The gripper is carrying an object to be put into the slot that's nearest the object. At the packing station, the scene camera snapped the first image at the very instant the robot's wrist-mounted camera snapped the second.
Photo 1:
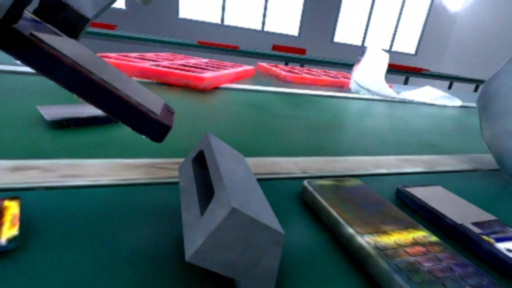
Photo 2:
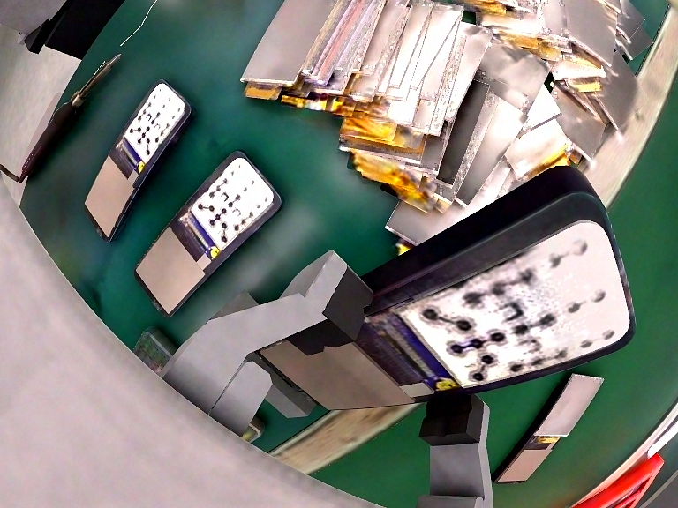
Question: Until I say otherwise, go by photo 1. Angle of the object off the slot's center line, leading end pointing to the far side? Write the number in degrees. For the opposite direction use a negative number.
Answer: -7.1
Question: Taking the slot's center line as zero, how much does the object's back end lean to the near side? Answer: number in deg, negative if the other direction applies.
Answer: -7.1
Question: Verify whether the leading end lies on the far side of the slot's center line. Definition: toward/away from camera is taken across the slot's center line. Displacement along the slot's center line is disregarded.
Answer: yes
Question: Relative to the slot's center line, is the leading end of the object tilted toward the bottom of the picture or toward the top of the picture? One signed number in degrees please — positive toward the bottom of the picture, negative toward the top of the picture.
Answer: 0.9
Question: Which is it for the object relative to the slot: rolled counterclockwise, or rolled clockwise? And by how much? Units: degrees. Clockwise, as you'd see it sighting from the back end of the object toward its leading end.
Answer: counterclockwise, 5.4°
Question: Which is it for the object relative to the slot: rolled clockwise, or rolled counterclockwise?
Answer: counterclockwise
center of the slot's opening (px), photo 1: (201, 176)
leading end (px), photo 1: (170, 125)
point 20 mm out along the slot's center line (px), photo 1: (167, 157)
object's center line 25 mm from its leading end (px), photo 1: (121, 93)
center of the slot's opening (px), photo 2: (271, 357)
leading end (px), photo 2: (290, 374)
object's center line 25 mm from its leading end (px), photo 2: (321, 368)
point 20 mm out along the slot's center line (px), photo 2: (285, 348)
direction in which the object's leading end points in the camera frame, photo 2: [-0.63, 0.42, 0.66]
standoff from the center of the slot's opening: 26.4 mm
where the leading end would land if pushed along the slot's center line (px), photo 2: (270, 381)
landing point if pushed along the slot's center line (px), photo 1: (213, 152)
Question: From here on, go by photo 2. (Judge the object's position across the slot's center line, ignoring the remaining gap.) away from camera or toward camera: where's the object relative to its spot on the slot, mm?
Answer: toward camera, 7.6 mm
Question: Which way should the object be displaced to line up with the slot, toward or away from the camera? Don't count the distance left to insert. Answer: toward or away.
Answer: away
